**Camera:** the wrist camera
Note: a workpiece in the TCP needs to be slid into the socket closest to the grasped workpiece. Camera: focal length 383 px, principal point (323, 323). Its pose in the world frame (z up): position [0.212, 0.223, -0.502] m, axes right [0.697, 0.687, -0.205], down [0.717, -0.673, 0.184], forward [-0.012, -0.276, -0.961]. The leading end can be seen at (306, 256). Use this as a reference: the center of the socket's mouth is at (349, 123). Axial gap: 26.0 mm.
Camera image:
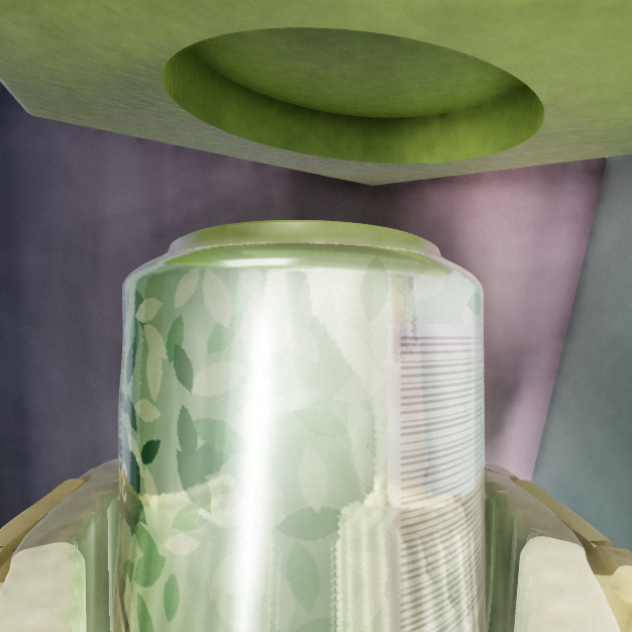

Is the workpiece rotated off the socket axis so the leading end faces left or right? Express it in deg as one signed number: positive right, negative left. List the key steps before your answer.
Leading end at (306, 256)
50 mm back along its center line: (304, 509)
If it were straight, that would be at (284, 477)
The difference has a component of 24.2 px right
At about 4.71 px/mm, that's 24.2 / 4.71 = 5.1 mm
Its back end leans asin(5.1 / 50) = 6° that way, so its leading end points left
Answer: -6

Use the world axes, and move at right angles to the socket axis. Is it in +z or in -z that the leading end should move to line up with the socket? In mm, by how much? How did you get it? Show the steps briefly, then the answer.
Move right ≈ 5.5 mm, along [0.77, 0.60, -0.21]
Move away from the camera ≈ 2.9 mm, along [-0.16, -0.13, -0.98]
z: 5.5 × -0.21 + 2.9 × -0.98 = -4.0 mm
Answer: -z, 4.0 mm

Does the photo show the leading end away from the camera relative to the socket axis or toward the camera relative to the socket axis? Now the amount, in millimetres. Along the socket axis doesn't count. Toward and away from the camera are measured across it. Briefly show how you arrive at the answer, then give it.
Leading end at (306, 256), socket at (349, 123)
Gap along the axis ≈ 26.0 mm
Pushed straight in, it lands at (320, 115)
Its miss has a component of 4.8 px toward the camera
Scale that way ≈ 1.62 px/mm
Offset = 4.8 / 1.62 = 3.0 mm
Answer: Toward, 3.0 mm

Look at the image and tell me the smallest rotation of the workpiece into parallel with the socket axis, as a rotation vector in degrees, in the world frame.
[10, 8, -9]

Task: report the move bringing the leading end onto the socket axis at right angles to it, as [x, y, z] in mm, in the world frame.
[3.8, 3.0, -4.0]

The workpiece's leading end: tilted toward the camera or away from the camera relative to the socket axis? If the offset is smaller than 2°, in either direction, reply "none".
Away

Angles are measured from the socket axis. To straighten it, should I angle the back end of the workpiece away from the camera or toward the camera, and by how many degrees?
Away from the camera, 14 degrees

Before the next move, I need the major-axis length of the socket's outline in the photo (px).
383 px

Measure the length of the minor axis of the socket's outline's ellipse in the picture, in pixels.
130 px

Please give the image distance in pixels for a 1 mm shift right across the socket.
5.1

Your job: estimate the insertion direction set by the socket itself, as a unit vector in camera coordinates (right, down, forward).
[0.11, -0.97, -0.21]

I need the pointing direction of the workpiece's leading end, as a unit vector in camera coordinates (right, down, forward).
[0.01, -1.00, 0.03]
